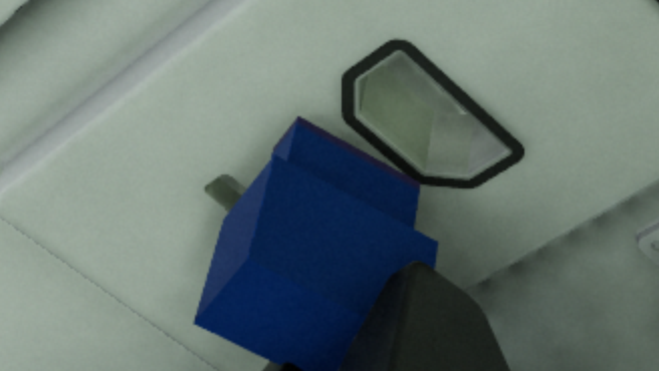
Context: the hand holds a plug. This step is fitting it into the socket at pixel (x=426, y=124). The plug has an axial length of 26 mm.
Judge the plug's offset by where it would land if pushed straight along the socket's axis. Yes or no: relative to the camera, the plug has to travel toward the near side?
Yes

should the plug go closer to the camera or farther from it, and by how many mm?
closer to the camera, 4.5 mm

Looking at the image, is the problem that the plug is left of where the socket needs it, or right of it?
It's left of it.
